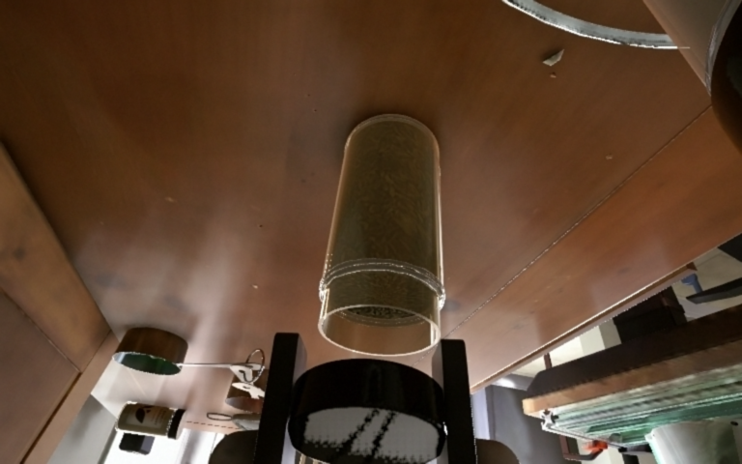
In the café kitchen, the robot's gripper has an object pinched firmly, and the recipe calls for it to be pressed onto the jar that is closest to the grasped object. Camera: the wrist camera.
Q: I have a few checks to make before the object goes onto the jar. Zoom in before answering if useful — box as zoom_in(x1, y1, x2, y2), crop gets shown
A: zoom_in(230, 184, 510, 464)
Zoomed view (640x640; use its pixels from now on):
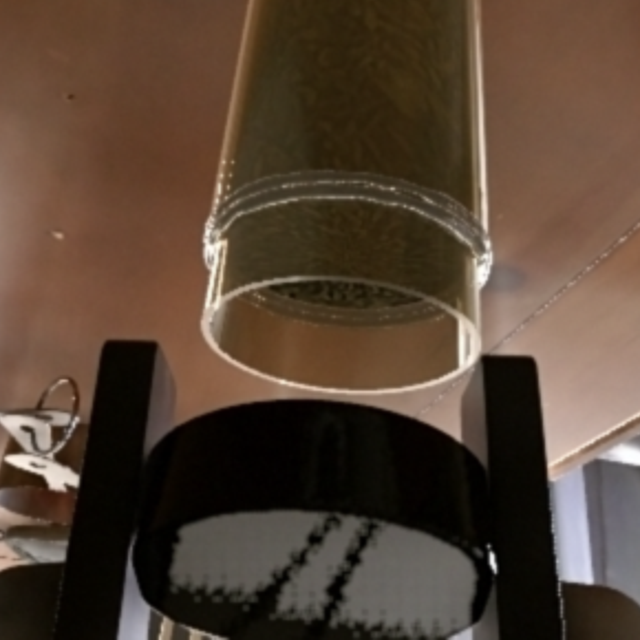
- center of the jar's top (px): (339, 341)

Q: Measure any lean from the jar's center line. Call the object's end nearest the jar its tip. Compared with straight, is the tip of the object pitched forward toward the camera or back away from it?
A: The tip is pitched back away from the camera.

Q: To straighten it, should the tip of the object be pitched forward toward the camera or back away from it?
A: The tip should be pitched forward toward the camera.
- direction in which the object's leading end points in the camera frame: [0.05, -0.66, 0.75]

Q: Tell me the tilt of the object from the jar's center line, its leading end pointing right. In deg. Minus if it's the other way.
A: -1

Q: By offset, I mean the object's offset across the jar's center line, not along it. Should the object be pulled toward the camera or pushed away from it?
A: pulled
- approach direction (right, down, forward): [0.08, -0.79, 0.61]
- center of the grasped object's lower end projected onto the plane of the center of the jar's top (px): (328, 345)
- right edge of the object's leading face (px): (489, 501)
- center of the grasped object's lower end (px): (316, 490)
